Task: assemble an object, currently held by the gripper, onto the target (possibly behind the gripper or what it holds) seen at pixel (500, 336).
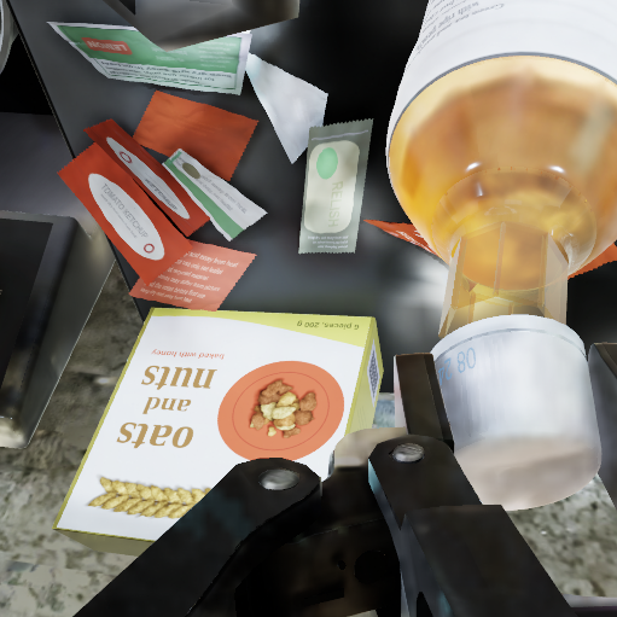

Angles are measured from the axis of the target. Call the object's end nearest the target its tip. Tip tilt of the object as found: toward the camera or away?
As found, the tip is tilted 4° toward the camera.
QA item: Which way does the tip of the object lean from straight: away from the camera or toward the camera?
The tip leans 4° toward the camera.
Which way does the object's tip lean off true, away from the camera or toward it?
Toward
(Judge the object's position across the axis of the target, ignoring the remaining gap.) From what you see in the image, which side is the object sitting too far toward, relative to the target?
The right
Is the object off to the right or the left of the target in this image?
The right
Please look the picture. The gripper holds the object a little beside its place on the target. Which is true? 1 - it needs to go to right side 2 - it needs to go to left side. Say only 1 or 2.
2
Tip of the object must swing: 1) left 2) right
2
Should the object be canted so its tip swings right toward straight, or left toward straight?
Right
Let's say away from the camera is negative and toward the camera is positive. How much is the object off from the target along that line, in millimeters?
+3.9 mm
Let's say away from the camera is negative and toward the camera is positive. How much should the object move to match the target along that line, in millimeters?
-3.9 mm
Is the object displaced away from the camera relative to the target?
No
